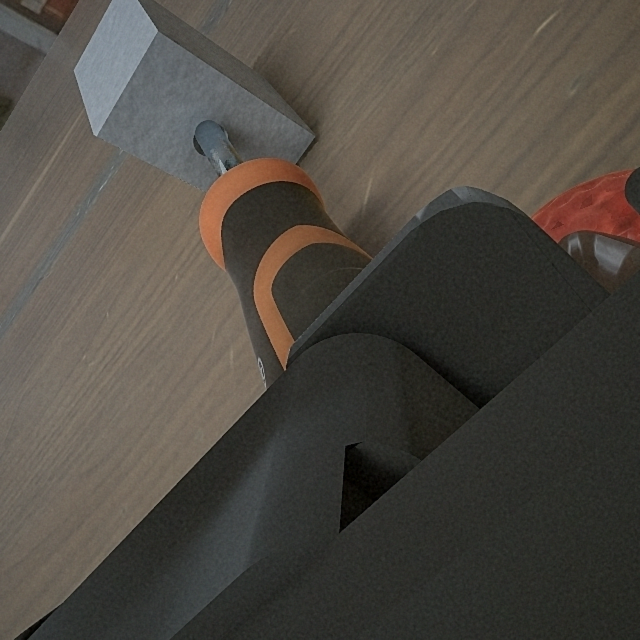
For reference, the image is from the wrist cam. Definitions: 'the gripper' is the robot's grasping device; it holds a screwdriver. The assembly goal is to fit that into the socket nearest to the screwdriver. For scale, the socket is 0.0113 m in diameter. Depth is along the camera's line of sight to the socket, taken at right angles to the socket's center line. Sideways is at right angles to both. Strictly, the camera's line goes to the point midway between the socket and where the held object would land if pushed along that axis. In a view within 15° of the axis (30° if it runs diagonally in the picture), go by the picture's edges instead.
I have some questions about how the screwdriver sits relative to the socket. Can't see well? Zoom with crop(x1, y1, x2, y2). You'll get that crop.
crop(150, 80, 250, 180)
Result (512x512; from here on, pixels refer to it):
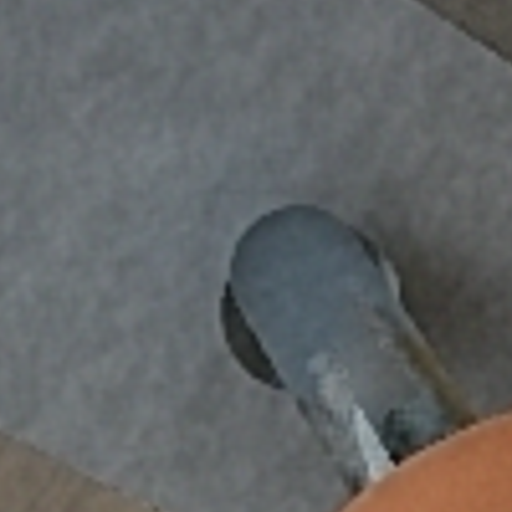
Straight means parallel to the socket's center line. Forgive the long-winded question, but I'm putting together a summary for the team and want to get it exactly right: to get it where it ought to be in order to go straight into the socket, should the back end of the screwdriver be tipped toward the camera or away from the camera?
Toward
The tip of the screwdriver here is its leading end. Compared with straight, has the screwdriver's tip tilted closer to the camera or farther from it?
Closer to the camera.
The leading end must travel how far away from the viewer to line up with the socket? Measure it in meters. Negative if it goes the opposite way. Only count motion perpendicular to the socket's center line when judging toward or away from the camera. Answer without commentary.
0.0035
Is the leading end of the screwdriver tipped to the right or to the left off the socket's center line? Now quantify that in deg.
0 degrees
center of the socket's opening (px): (311, 308)
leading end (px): (295, 268)
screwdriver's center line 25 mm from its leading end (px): (415, 459)
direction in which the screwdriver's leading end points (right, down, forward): [-0.39, -0.63, 0.68]
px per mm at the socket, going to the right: 16.1
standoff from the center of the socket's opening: 0.0014 m
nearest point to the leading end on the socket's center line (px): (317, 317)
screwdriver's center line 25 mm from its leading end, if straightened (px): (407, 451)
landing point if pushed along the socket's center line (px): (289, 259)
